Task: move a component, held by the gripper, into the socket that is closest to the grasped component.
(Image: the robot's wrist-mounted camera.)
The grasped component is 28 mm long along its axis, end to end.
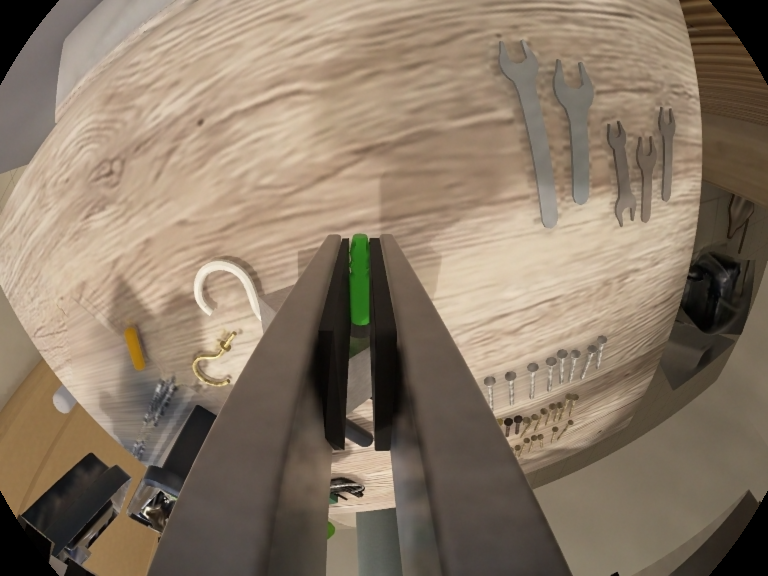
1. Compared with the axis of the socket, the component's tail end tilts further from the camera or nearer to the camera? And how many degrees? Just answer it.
nearer, 1 degree
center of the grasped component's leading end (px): (361, 319)
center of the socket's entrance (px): (359, 329)
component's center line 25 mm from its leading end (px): (360, 245)
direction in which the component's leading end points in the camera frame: [-0.03, 0.87, 0.50]
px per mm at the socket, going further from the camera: 1.8
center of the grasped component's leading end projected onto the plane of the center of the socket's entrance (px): (360, 329)
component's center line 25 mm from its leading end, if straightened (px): (366, 245)
